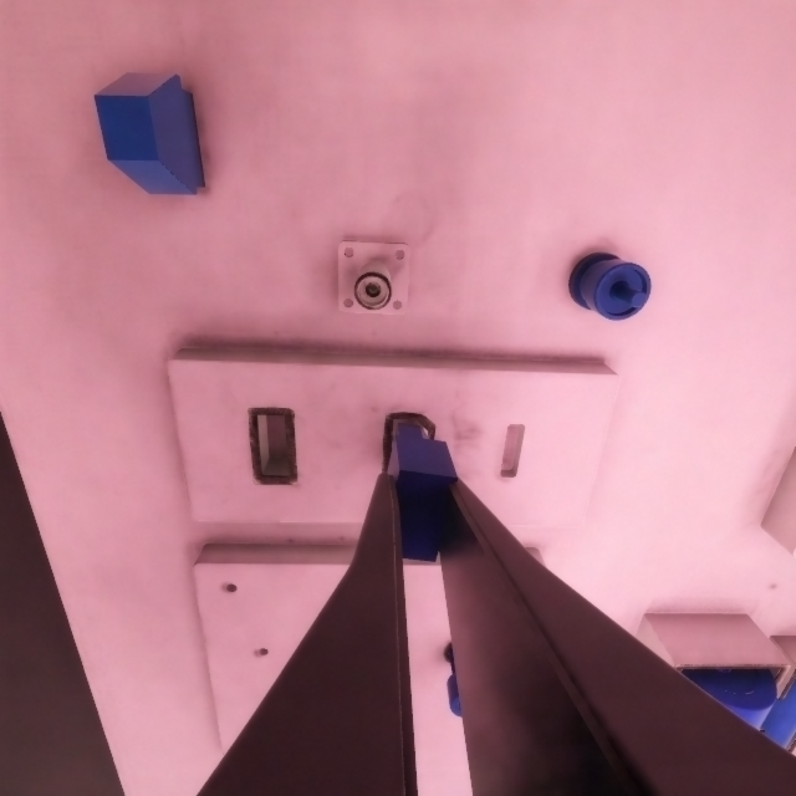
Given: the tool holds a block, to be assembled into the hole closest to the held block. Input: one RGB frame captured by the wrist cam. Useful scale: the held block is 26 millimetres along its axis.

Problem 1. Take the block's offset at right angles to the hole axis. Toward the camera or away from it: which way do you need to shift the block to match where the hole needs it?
Away
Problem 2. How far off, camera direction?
3 mm too close to the camera.
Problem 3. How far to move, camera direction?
3 mm away from the camera.
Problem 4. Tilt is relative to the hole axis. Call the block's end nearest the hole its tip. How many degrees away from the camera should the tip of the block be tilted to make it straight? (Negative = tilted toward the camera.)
-2°
